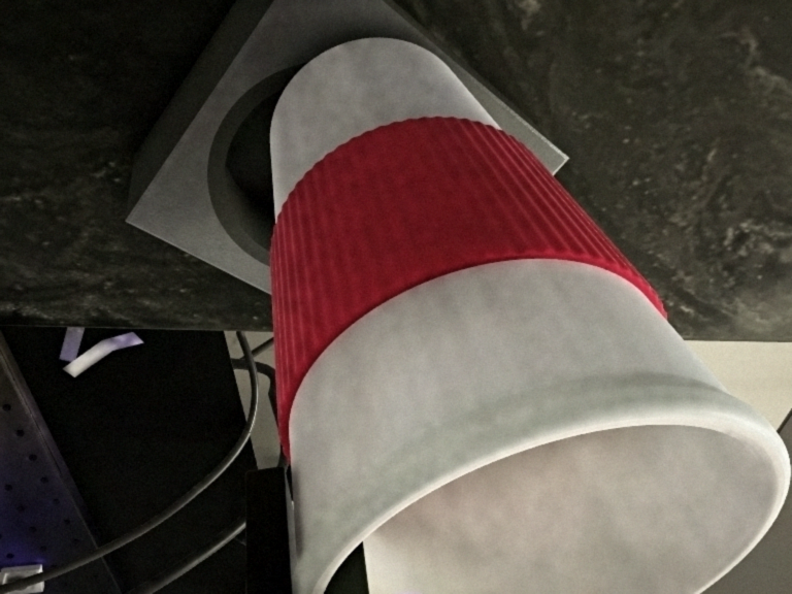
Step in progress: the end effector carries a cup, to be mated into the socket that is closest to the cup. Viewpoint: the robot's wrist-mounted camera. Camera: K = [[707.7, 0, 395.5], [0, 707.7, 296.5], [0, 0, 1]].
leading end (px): [370, 135]
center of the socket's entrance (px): [328, 178]
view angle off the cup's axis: 31°
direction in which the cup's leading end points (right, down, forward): [-0.22, -0.65, 0.72]
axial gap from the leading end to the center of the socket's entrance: 6.8 mm
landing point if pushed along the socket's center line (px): [366, 127]
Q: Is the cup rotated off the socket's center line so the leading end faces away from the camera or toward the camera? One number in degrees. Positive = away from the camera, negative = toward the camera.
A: -6
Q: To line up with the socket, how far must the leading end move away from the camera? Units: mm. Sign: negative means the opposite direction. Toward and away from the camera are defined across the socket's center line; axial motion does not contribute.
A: +12.3
